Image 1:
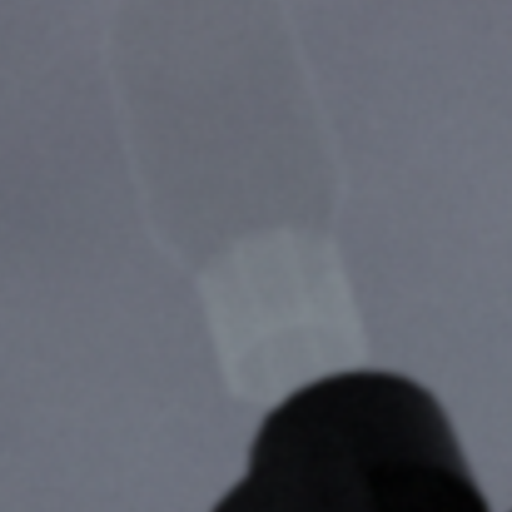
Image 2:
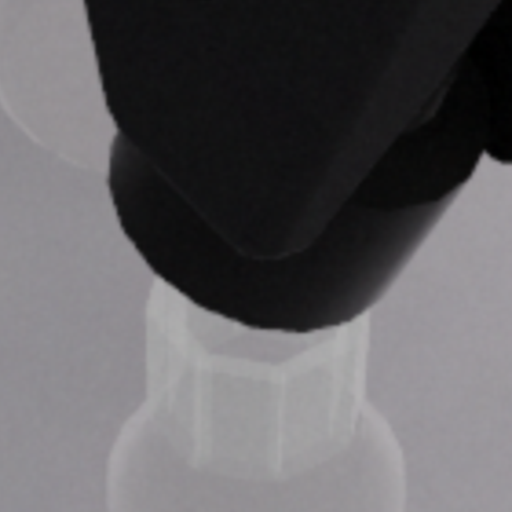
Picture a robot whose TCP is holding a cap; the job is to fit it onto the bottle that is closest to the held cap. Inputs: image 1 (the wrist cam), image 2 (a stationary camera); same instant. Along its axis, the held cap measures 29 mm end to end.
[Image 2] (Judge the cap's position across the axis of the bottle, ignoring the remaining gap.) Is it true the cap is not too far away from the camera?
Yes
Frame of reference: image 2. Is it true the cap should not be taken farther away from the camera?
No
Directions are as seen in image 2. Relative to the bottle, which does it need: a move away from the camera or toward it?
away
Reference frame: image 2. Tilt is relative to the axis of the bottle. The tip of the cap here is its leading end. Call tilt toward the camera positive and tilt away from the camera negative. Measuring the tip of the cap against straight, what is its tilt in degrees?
-4°
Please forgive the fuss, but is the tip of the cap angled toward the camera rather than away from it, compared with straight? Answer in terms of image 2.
No
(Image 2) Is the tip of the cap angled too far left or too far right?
Too far left
